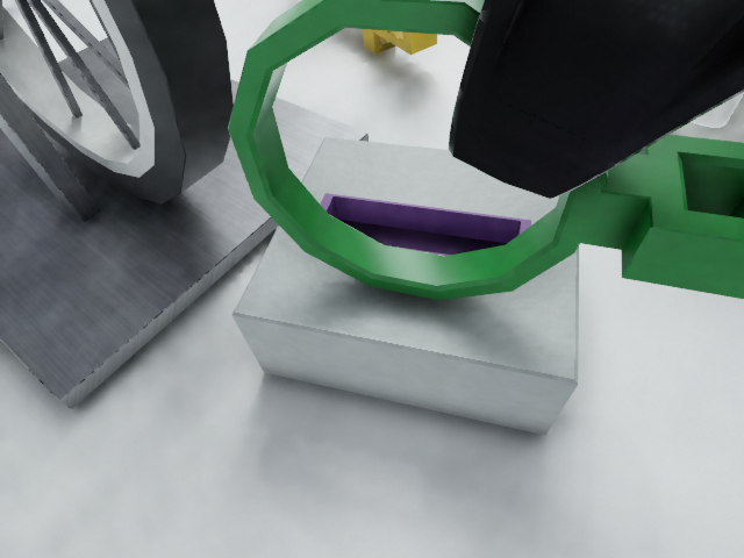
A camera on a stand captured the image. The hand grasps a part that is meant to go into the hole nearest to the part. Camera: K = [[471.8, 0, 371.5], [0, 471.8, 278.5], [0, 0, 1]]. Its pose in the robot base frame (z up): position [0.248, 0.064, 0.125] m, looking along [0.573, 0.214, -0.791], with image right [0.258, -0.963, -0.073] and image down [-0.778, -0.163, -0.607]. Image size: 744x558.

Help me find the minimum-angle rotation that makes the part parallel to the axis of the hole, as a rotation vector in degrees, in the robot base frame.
[0, 1, 0]

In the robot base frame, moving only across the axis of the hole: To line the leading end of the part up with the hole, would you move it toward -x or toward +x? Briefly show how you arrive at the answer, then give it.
Move to the right ≈ 2.4 mm, along [0.21, -0.98, 0.00]
Move further from the camera ≈ 21.2 mm, along [0.98, 0.21, 0.00]
x: 2.4 × 0.21 + 21.2 × 0.98 = 21.3 mm
Answer: +x

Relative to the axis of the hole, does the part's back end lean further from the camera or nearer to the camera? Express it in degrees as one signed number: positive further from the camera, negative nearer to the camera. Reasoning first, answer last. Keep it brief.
If it were straight, the part would be seen about 38° from end-on
It's seen about 37° from end-on
Its back end leans 38 - 37 = 1° nearer to the camera, so its leading end points further from the camera
Answer: -1

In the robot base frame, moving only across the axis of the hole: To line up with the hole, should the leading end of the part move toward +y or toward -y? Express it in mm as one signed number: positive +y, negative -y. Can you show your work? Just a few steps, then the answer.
Move to the right ≈ 2.4 mm, along [0.21, -0.98, 0.00]
Move further from the camera ≈ 21.2 mm, along [0.98, 0.21, 0.00]
y: 2.4 × -0.98 + 21.2 × 0.21 = 2.1 mm
Answer: 2.1

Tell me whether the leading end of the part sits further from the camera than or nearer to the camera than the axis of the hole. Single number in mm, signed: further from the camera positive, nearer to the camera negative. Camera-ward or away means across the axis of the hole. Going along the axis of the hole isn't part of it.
-21.2

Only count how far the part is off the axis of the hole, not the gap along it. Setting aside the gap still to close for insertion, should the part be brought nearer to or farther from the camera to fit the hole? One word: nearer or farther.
farther

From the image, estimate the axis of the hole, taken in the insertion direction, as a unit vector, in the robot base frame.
[0.00, 0.00, -1.00]

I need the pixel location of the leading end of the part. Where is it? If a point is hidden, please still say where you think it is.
x=409, y=276

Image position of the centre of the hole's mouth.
x=417, y=227

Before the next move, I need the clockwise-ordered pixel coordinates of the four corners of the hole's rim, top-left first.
x=333, y=196, x=521, y=220, x=516, y=264, x=315, y=234

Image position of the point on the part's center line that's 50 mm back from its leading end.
x=407, y=115

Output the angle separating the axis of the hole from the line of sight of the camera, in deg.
44°

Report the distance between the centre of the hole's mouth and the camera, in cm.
14.5 cm

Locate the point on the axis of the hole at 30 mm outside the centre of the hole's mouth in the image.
x=417, y=146

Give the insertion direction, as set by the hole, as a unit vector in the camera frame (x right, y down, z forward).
[0.07, 0.61, 0.79]

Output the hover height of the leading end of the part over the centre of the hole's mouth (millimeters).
3.3 mm

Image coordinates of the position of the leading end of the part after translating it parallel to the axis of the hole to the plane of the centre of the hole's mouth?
x=409, y=283

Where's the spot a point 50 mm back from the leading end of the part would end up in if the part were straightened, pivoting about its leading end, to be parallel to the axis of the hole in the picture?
x=406, y=114
